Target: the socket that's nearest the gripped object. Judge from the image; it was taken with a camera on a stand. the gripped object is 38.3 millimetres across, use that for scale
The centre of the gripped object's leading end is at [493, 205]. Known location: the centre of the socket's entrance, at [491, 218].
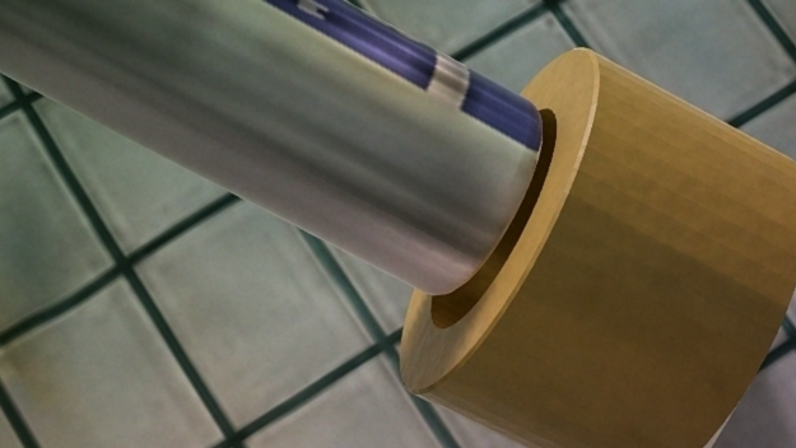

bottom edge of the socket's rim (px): [435, 327]
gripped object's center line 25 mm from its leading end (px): [369, 140]
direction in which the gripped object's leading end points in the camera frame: [0.87, 0.45, 0.21]
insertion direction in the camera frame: [0.88, 0.43, 0.21]
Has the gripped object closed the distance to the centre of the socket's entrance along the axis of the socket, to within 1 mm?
yes
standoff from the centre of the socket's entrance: 0.8 mm
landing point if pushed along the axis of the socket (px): [497, 207]
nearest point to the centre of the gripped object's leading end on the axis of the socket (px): [487, 216]
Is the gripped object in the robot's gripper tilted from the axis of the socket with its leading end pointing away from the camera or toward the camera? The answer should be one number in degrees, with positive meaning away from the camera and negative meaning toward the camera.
0
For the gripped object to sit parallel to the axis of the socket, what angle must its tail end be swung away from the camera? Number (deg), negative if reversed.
0
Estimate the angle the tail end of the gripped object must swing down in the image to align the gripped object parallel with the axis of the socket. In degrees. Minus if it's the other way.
1
